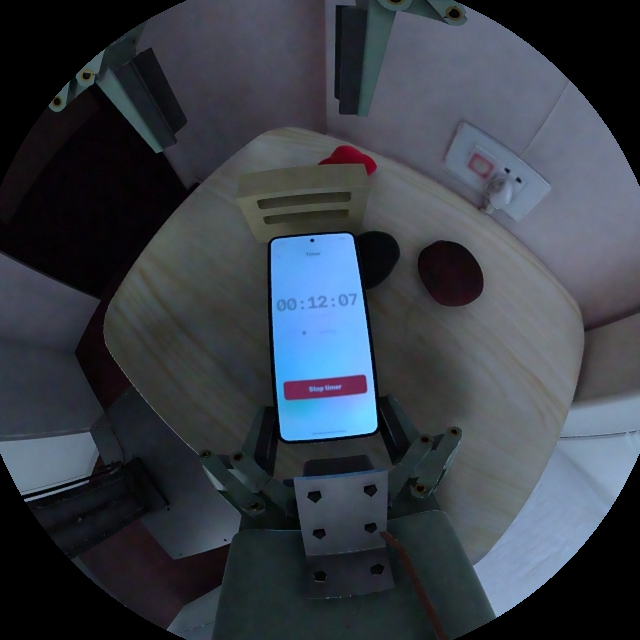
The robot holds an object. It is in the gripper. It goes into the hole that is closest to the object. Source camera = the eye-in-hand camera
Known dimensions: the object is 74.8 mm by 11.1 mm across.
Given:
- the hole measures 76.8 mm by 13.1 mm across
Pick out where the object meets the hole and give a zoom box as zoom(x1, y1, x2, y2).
zoom(170, 160, 540, 530)
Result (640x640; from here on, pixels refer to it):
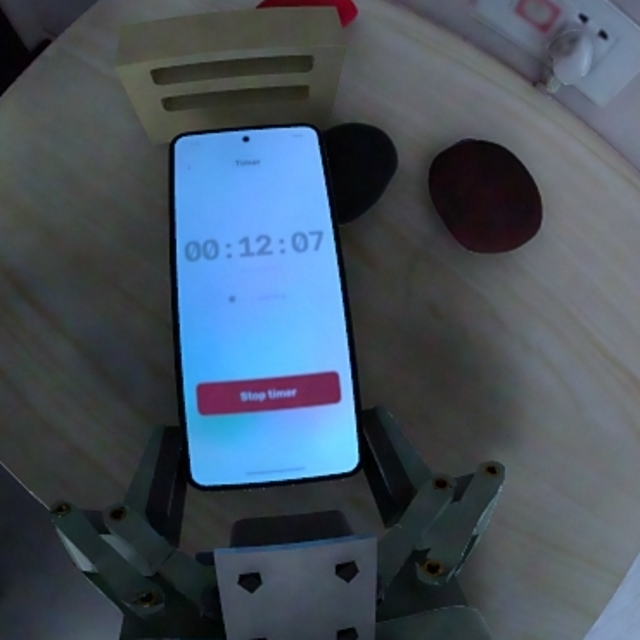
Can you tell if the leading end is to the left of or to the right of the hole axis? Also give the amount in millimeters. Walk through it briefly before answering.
Leading end at (245, 130), hole at (235, 97)
Gap along the axis ≈ 21.5 mm
Pushed straight in, it lands at (242, 96)
Its miss has a component of 7.0 px to the right
Scale that way ≈ 1.94 px/mm
Offset = 7.0 / 1.94 = 3.6 mm
Answer: Right, 3.6 mm
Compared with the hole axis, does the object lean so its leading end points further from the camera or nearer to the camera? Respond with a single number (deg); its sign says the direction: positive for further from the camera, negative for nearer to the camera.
1
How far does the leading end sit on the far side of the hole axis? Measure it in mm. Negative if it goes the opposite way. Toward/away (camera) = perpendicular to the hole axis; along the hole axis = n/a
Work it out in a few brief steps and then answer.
Leading end at (245, 130), hole at (235, 97)
Gap along the axis ≈ 21.5 mm
Pushed straight in, it lands at (242, 96)
Its miss has a component of 0.1 px further from the camera
Scale that way ≈ 1.15 px/mm
Offset = 0.1 / 1.15 = 0.1 mm
Answer: 0.1
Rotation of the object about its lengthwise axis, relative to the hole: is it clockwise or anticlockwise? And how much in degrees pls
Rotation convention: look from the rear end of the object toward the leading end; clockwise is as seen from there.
Clockwise, 1°
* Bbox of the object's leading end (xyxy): [176, 120, 313, 142]
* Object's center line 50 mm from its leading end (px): (253, 224)
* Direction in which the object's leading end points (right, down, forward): [-0.09, -0.97, 0.24]
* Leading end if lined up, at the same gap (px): (237, 131)
